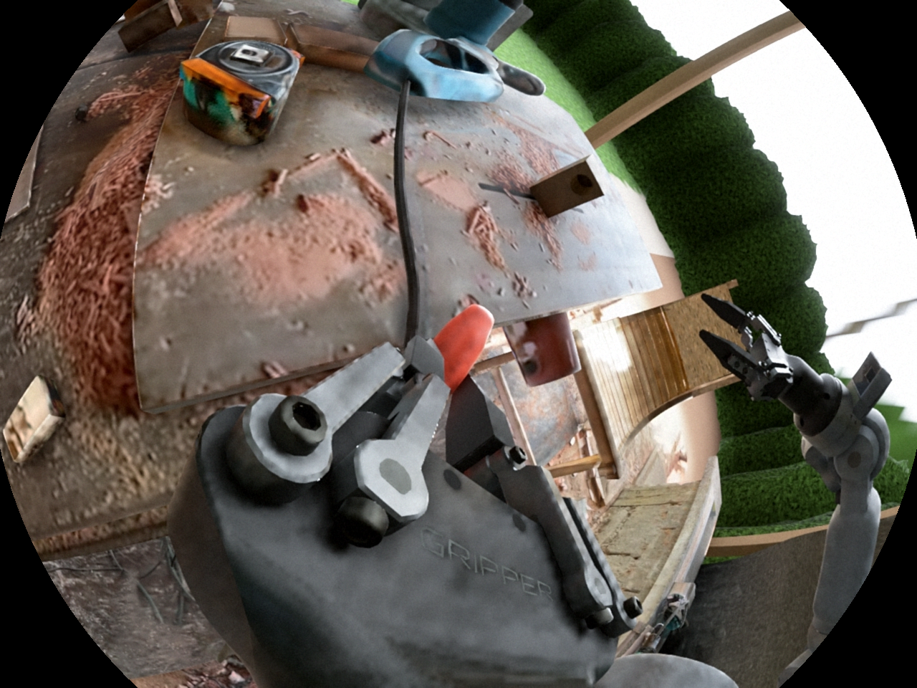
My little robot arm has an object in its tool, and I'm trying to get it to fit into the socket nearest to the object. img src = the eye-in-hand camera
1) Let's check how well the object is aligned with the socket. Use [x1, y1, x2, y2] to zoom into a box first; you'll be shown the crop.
[400, 130, 670, 400]
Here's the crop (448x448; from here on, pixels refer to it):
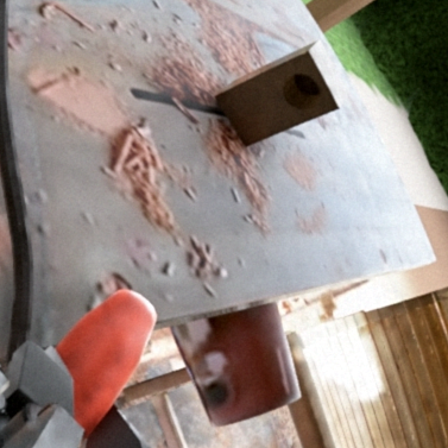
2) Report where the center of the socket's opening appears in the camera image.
(301, 91)
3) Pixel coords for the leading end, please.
(136, 306)
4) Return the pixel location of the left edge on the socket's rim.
(282, 86)
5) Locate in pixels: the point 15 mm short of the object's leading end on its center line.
(107, 344)
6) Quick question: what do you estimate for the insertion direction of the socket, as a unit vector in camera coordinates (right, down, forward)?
[0.49, -0.64, 0.59]
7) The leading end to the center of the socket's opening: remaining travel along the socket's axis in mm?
Unclear at this size: about 214 to 251 mm. A closer look would settle it.
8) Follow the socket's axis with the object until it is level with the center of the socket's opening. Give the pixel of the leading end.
(300, 92)
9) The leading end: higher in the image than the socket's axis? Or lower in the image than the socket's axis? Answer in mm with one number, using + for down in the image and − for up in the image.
0.5
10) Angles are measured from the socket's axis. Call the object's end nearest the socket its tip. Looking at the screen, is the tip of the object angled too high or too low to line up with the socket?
Too high
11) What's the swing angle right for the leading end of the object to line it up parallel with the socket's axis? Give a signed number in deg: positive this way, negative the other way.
-6
